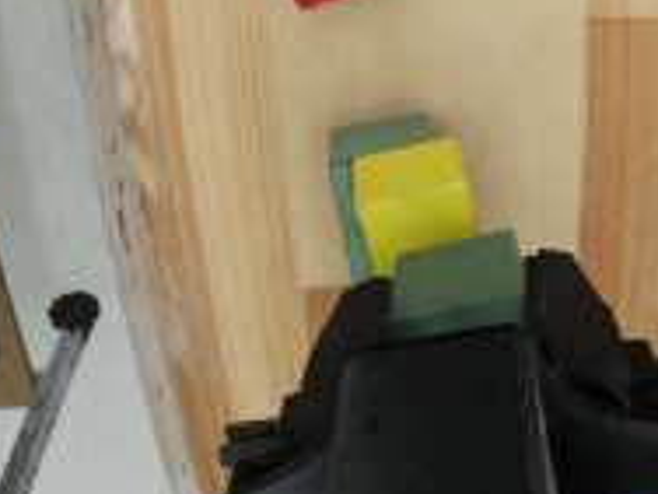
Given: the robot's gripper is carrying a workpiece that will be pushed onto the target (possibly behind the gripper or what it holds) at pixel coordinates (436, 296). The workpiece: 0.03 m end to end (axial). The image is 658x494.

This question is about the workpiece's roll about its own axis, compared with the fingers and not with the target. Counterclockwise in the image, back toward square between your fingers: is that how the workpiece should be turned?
No
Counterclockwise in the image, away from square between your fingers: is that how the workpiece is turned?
Yes
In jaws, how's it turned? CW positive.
-4°
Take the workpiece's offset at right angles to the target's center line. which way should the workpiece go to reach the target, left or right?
left
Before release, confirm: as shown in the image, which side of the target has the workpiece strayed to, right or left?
Right
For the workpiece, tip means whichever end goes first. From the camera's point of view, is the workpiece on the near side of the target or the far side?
The near side.
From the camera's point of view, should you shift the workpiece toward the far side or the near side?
The far side
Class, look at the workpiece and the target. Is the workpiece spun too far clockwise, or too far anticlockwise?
anticlockwise
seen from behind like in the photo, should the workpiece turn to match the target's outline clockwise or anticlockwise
clockwise
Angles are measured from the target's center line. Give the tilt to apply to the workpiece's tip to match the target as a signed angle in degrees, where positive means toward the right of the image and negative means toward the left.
-6°
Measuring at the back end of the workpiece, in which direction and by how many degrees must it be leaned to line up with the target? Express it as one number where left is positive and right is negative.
-6°
